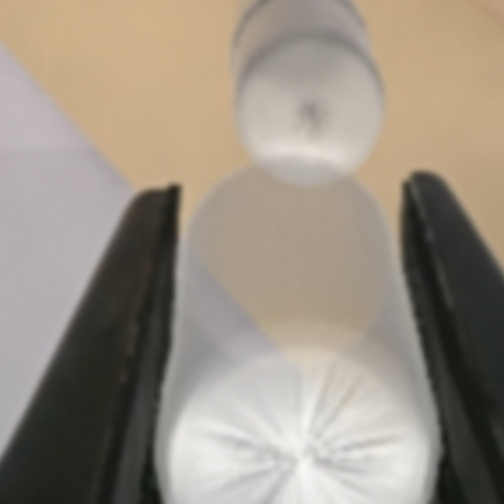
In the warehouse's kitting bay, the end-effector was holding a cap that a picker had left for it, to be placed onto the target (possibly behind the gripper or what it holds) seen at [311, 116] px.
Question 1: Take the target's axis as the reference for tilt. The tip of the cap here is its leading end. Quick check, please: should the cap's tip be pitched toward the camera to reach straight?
No
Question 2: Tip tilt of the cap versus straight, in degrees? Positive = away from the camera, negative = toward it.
-3°
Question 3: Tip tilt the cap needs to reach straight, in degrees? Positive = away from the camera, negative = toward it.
+3°
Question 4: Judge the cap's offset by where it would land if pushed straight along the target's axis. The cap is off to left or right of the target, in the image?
Left
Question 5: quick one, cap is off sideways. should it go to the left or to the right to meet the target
to the right
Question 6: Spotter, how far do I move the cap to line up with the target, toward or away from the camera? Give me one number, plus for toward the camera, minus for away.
+6.1 mm
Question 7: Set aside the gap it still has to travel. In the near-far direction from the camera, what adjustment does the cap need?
Move it nearer the camera.
